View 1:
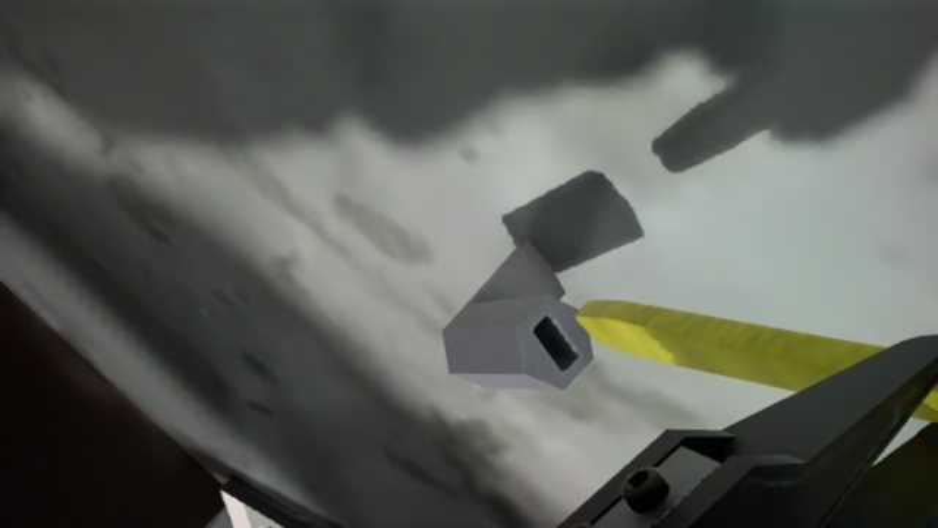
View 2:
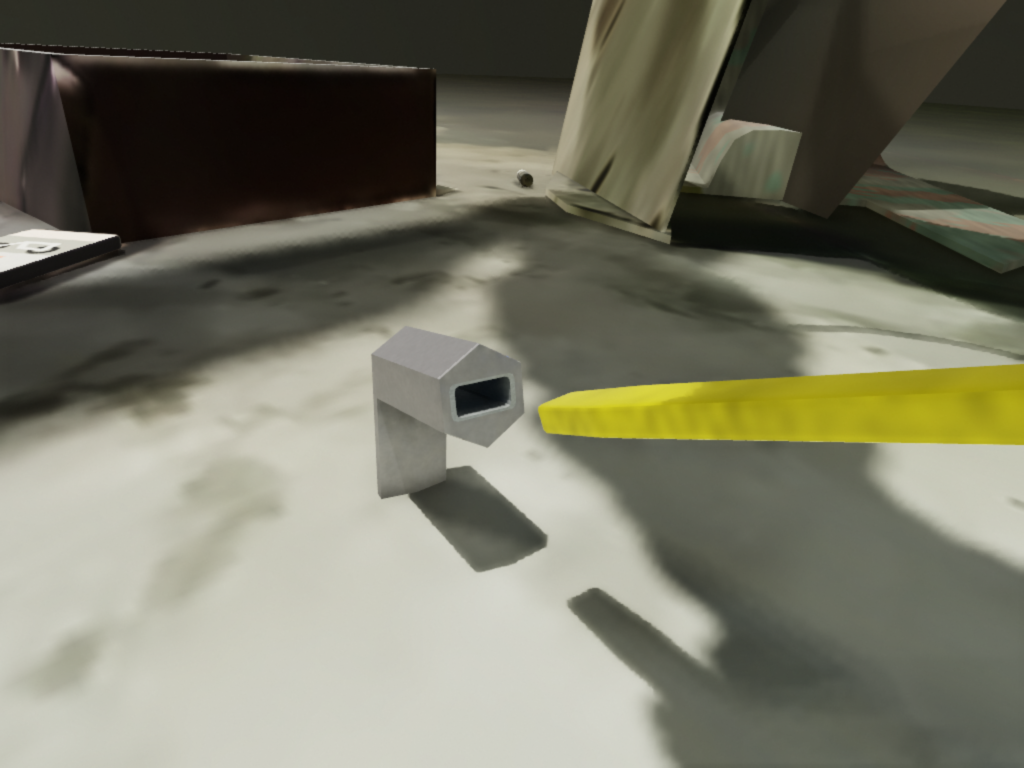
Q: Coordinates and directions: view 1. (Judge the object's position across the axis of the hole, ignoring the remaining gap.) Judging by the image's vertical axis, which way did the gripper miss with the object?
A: Up
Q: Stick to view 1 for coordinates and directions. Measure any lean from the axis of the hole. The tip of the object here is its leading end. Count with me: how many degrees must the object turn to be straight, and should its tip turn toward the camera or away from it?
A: 10 degrees, toward the camera.
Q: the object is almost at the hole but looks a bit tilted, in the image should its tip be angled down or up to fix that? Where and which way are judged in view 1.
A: its tip should be angled down.
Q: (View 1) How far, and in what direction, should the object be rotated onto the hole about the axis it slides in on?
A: 7 degrees clockwise
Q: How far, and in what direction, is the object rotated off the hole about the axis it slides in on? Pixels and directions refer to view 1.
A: 7 degrees counterclockwise
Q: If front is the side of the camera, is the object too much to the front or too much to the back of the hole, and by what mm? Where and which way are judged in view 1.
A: Too much to the front, 3 mm.
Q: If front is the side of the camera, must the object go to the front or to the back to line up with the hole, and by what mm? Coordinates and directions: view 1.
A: To the back, 3 mm.
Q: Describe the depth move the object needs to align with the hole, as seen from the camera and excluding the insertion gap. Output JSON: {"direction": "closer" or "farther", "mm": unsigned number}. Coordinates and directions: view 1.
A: {"direction": "farther", "mm": 3}
